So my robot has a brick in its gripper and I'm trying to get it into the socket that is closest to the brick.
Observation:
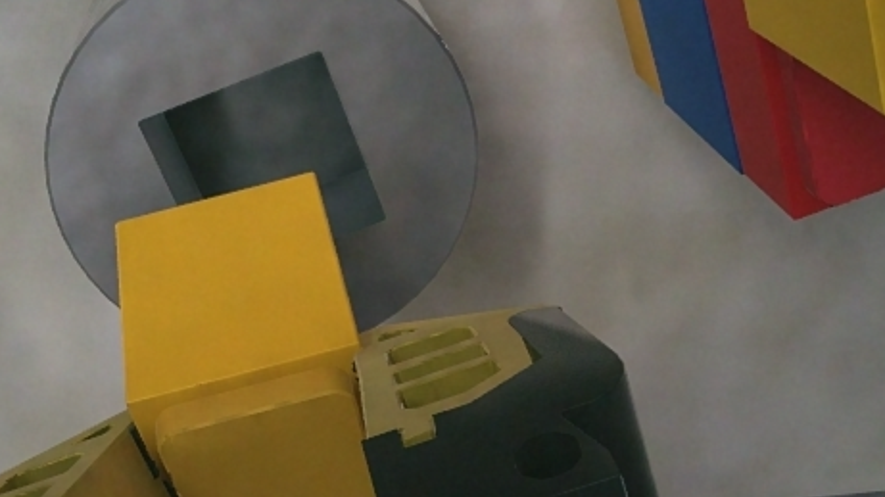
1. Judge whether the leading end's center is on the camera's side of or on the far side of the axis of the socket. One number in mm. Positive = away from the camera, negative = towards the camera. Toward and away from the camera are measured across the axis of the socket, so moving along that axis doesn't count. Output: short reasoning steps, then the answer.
Leading end at [239, 270], socket at [265, 171]
Gap along the axis ≈ 13.1 mm
Pushed straight in, it lands at [238, 237]
Its miss has a component of 64.0 px away from the camera
Scale that way ≈ 5.4 px/mm
Offset = 64.0 / 5.4 = 11.9 mm
Answer: 11.9

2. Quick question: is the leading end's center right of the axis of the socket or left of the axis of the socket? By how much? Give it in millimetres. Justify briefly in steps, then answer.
Leading end at [239, 270], socket at [265, 171]
Gap along the axis ≈ 13.1 mm
Pushed straight in, it lands at [238, 237]
Its miss has a component of 30.9 px left
Scale that way ≈ 5.87 px/mm
Offset = 30.9 / 5.87 = 5.3 mm
Answer: left, 5.3 mm

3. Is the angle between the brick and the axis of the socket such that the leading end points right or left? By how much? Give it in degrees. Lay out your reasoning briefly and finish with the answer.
Leading end at [239, 270]
30 mm back along its center line: [262, 404]
If it were straight, that would be at [241, 363]
The difference has a component of 17.8 px right
At about 7.03 px/mm, that's 17.8 / 7.03 = 2.5 mm
Its tail end leans asin(2.5 / 30) = 5° that way, so its leading end points left
Answer: left, 5°

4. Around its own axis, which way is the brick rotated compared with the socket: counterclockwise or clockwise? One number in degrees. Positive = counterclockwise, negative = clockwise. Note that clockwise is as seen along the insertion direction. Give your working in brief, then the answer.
Across its leading end, its midline runs from [144, 294] to [333, 246]
Matched to the socket, that would run from [149, 303] to [329, 236]
So it's rolled about 8° clockwise
Answer: -8

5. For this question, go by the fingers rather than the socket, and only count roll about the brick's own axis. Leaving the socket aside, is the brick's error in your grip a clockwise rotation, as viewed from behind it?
Yes

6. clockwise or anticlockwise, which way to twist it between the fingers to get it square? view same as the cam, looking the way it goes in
anticlockwise

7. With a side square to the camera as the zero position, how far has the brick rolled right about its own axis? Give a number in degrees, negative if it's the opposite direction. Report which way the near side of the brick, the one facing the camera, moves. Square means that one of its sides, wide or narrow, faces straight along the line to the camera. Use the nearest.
-7

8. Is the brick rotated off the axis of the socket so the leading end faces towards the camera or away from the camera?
towards

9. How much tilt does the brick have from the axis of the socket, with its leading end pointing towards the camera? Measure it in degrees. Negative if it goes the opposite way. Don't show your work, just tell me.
15

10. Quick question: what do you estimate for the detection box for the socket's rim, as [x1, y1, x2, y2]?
[136, 49, 387, 284]

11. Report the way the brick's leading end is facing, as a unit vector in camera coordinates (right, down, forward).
[-0.18, -0.66, 0.73]

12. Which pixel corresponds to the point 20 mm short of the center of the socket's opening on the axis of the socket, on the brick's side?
[269, 219]

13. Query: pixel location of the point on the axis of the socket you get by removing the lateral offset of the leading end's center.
[268, 201]

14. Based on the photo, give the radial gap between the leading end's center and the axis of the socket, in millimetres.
13.0 mm
